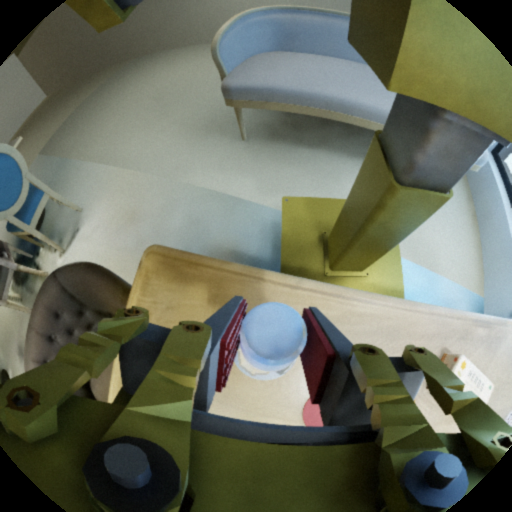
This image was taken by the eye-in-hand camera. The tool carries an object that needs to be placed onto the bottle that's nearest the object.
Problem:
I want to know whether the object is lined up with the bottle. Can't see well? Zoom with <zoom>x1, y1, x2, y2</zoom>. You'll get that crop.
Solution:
<zoom>210, 270, 340, 400</zoom>
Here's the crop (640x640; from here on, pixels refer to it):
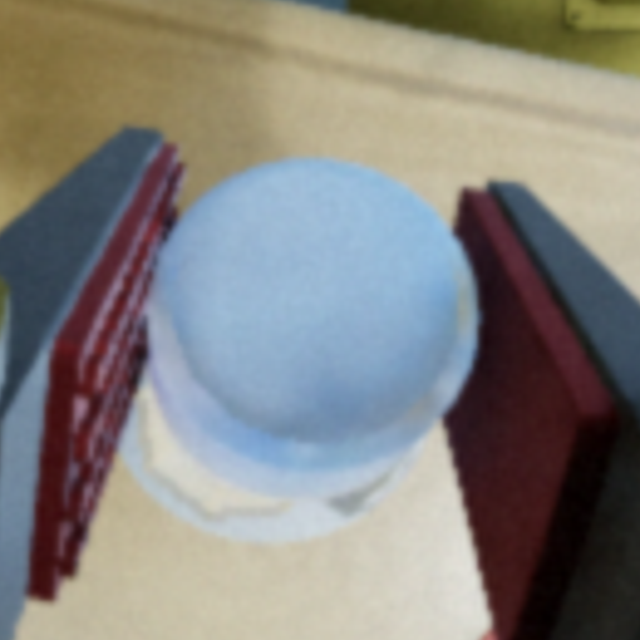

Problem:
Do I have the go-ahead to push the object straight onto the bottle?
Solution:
Not yet. Tilt the object's rear end 7° to the left and 19° toward the bottom of the picture, pivoting on its leading end. Shift the object 8 mm to the left and 10 mm toward the bottom of the picture. Then push it straight on.

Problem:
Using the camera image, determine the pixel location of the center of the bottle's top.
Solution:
(234,424)

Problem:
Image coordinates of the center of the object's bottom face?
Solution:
(296,361)

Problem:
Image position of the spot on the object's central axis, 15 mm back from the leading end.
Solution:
(309,324)

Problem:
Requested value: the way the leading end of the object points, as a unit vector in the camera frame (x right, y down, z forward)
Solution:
[-0.03, 0.60, 0.80]

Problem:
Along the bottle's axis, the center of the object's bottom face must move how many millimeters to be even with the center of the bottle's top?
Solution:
Can't tell exactly when looking along the axis: probably 14 to 29 mm. A look from the side would settle it.

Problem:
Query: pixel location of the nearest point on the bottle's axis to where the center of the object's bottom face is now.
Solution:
(220,445)

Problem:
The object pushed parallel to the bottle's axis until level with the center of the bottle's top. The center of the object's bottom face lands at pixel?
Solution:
(301,350)
